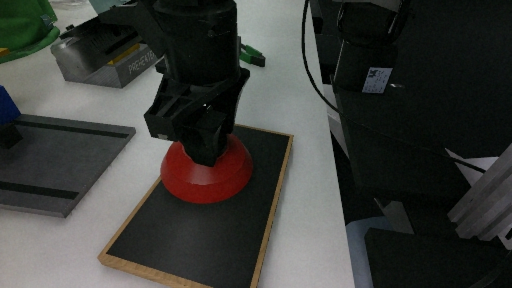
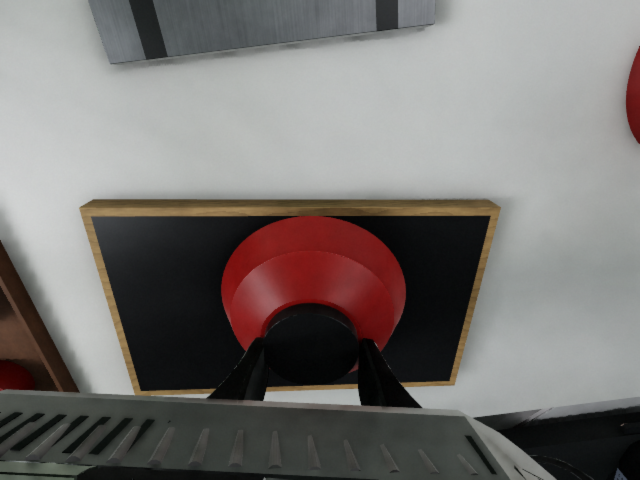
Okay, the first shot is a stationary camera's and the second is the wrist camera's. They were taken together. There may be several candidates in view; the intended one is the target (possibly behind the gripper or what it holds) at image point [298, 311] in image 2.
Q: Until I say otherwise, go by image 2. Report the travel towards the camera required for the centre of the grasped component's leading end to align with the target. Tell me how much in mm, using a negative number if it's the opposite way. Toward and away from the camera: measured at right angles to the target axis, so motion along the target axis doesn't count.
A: -18.0
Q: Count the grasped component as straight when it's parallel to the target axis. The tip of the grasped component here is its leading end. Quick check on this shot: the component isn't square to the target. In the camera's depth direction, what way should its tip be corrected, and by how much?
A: Away from the camera, 2.1°
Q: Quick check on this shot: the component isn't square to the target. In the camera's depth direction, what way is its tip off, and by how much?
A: Toward the camera, 2.1°
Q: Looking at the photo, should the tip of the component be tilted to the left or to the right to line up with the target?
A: To the left.
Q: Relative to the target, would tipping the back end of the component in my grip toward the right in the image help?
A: Yes
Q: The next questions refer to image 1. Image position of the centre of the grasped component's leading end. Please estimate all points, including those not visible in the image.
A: x=207, y=164
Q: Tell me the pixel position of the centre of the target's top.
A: x=220, y=180
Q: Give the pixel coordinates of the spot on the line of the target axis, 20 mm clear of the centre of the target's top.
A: x=219, y=168
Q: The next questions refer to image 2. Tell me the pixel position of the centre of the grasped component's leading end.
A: x=313, y=299
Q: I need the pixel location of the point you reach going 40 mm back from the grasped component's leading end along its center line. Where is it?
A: x=310, y=352
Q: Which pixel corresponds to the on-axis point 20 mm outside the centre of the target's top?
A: x=298, y=333
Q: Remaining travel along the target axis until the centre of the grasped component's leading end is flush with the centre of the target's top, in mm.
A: 13.1 mm
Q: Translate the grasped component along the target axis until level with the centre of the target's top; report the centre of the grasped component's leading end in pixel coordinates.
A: x=312, y=287
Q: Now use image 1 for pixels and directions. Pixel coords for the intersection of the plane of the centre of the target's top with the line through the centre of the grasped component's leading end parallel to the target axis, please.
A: x=208, y=172
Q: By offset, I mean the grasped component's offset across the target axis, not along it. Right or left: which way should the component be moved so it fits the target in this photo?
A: right
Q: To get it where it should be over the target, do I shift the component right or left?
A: right
